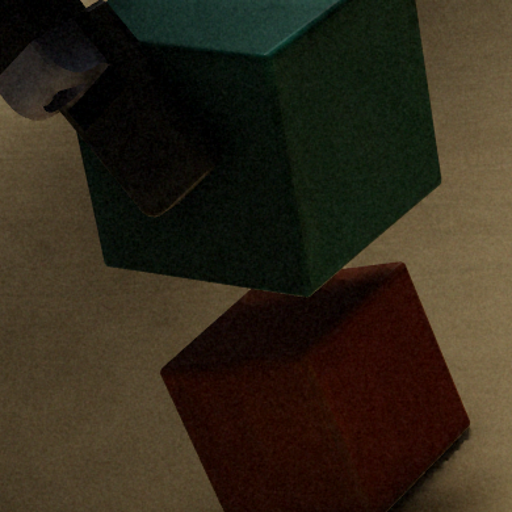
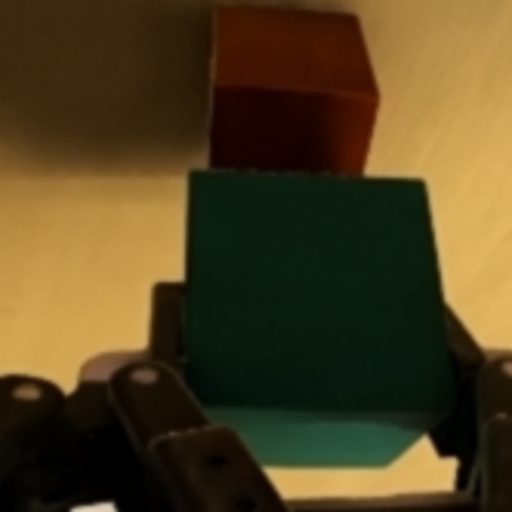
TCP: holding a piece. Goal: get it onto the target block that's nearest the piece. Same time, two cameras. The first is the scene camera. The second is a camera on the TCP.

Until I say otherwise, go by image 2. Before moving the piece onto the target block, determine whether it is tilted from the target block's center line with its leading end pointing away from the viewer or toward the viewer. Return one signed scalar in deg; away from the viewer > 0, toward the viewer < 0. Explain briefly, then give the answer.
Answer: Leading end at (294, 231)
50 mm back along its center line: (299, 442)
If it were straight, that would be at (302, 419)
The difference has a component of 30.3 px away from the viewer
At about 2.46 px/mm, that's 30.3 / 2.46 = 12.3 mm
Its rear end leans asin(12.3 / 50) = 14° that way, so its leading end points toward the viewer
Final answer: -14
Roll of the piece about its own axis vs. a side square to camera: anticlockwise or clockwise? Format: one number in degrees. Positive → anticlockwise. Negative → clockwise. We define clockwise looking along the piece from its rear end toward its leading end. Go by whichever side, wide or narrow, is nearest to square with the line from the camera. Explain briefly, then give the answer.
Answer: Across its leading end, its midline runs from (185, 226) to (399, 234)
Square to the camera, that would run from (186, 236) to (402, 225)
So it's rolled about 10° clockwise
Final answer: -10
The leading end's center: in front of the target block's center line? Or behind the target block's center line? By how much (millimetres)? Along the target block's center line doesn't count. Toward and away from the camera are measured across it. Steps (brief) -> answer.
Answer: Image 2: leading end at (294, 231), target block at (289, 154)
Image 1: leading end at (275, 226), target block at (280, 314)
Let g be the gap along the axis, d the offset away from image 2's camera, and s the offset to the right in image 2
s ≈ 0.0 mm
In image 2 it looks 17.6 mm out along the axis: 0.64 g + 0.76 d = 17.6
In image 1 it looks 16.5 mm out along the axis: 0.95 g - 0.18 d + 0.27 s = 16.5
Solving: g = 18.8 mm, d = 7.4 mm
Final answer: Behind, 7.4 mm
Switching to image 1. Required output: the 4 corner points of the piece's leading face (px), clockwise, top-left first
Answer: (102, 268), (244, 158), (445, 184), (309, 301)
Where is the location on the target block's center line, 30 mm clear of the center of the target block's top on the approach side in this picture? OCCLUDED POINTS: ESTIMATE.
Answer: (223, 183)
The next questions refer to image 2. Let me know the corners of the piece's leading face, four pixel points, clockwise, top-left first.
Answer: (187, 166), (428, 176), (375, 281), (183, 274)
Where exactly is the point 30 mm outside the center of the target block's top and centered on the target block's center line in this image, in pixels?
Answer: (295, 244)
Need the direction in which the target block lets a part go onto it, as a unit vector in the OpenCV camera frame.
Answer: [0.12, -0.71, 0.69]
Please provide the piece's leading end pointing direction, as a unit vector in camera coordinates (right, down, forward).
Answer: [0.08, -0.86, 0.50]
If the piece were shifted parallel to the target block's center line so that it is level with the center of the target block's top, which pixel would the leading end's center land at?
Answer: (291, 176)
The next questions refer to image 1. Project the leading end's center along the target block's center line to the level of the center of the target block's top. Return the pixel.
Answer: (310, 308)
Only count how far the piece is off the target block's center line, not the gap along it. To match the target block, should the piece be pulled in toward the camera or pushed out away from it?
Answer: Pushed out
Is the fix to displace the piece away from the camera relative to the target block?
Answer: Yes
